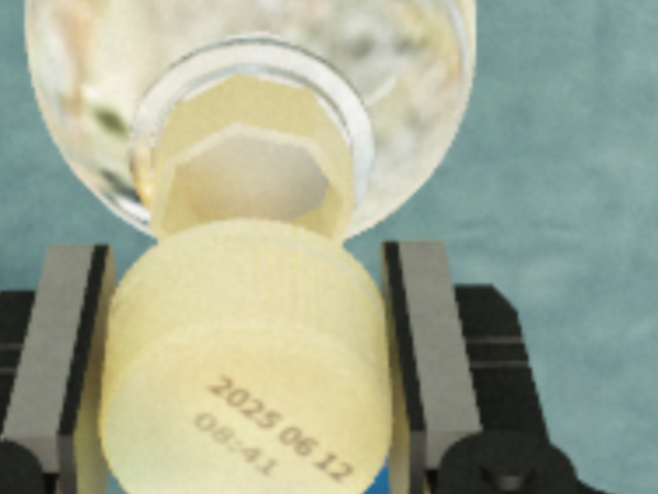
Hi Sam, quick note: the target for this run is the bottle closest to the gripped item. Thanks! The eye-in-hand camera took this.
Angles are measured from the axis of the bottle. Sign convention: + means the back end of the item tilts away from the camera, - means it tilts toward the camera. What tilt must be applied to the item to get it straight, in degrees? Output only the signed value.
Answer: -5
